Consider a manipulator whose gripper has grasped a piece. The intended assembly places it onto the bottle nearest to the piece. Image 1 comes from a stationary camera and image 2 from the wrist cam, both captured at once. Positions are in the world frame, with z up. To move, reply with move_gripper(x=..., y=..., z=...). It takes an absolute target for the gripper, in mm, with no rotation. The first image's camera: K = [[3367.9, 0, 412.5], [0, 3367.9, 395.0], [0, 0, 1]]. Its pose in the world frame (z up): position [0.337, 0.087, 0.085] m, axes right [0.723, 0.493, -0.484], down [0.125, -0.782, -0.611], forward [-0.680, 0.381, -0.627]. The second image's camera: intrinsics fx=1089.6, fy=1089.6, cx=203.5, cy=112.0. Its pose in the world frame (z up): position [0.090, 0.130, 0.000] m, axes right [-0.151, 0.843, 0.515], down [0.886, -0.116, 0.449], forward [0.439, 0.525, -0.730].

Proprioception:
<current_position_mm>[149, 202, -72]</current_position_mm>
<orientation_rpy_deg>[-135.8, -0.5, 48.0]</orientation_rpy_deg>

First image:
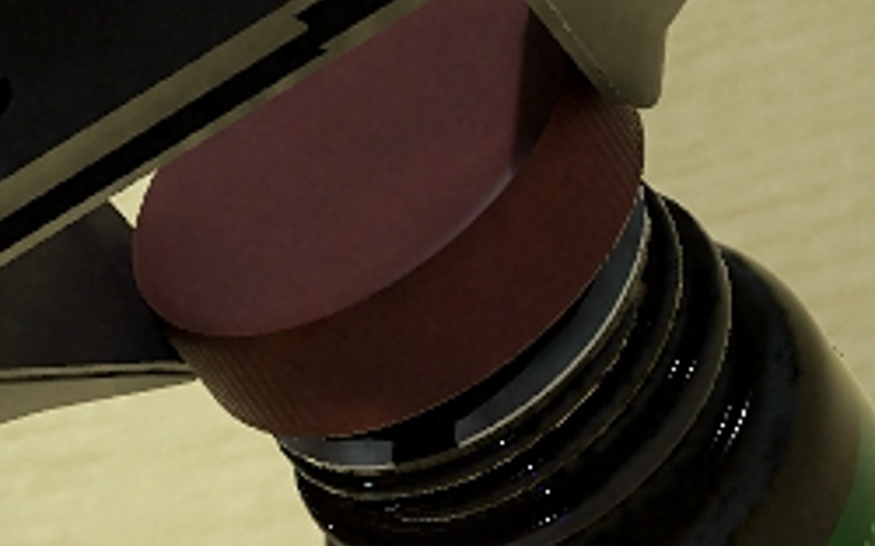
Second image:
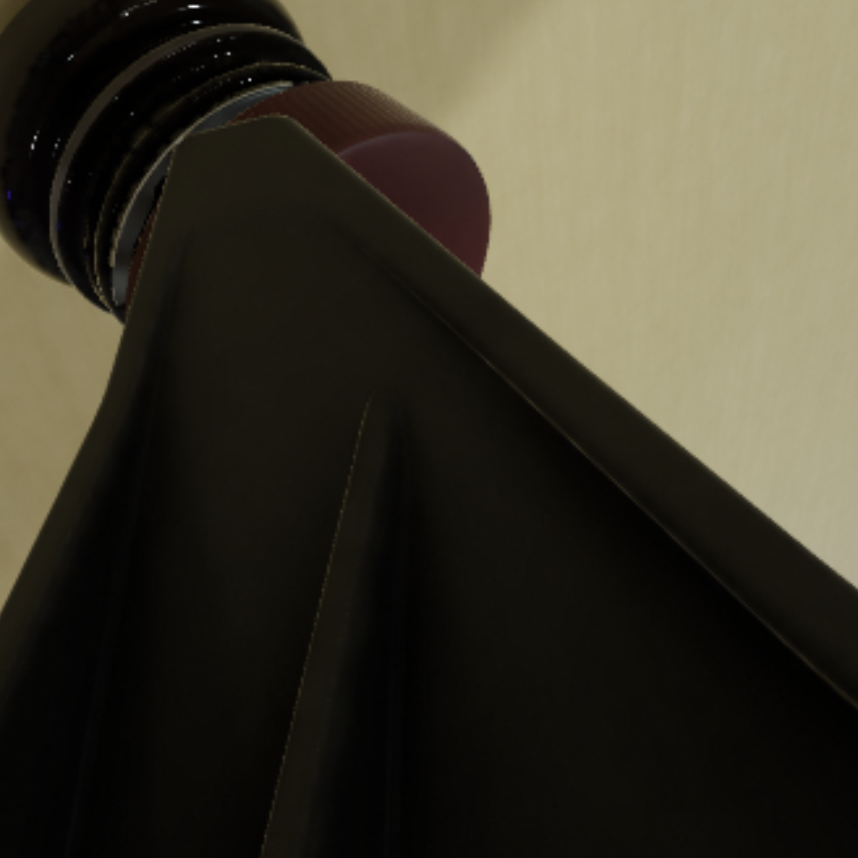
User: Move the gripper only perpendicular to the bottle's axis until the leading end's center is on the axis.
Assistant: move_gripper(x=149, y=201, z=-72)
